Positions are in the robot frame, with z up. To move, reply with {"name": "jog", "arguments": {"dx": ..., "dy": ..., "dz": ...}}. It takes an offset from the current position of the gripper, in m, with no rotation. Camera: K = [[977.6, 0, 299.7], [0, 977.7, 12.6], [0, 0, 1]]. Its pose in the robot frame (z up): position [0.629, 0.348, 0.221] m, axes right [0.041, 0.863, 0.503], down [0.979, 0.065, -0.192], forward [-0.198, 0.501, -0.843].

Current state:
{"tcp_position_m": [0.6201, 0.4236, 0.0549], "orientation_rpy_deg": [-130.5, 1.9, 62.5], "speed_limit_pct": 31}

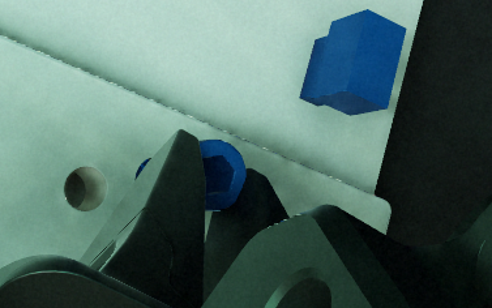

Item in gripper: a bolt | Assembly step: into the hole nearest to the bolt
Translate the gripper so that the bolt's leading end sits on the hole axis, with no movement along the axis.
{"name": "jog", "arguments": {"dx": 0.0014, "dy": -0.0098, "dz": 0.0000}}
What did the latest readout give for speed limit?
31%
